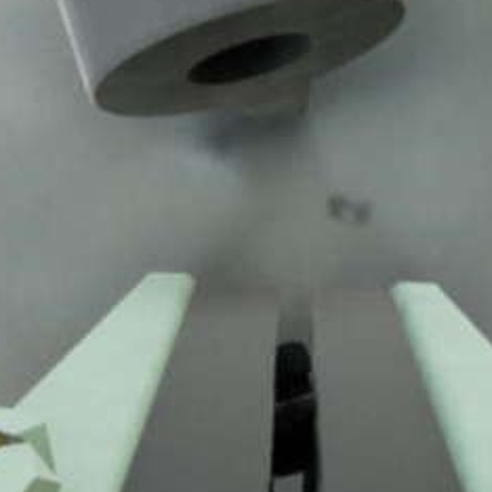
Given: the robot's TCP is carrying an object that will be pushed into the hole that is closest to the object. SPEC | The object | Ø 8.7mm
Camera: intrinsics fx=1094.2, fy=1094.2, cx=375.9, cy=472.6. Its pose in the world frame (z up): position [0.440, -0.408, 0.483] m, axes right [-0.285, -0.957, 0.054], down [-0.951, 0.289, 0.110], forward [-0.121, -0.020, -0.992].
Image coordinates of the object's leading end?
(276, 346)
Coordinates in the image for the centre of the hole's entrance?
(251, 60)
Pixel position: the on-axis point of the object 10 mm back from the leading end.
(309, 450)
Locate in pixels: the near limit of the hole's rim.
(247, 41)
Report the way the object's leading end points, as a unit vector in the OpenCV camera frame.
[-0.30, -0.95, -0.09]
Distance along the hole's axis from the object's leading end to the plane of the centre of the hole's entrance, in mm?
25.2 mm
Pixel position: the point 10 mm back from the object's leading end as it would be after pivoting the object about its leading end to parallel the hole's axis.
(308, 450)
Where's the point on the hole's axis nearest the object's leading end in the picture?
(332, 329)
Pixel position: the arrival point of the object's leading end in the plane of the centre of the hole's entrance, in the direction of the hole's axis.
(192, 71)
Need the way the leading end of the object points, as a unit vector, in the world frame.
[1.00, 0.01, -0.03]
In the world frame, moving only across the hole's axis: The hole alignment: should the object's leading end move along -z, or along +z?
-z
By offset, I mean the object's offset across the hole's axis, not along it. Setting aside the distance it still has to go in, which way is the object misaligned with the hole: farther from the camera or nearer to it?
Nearer
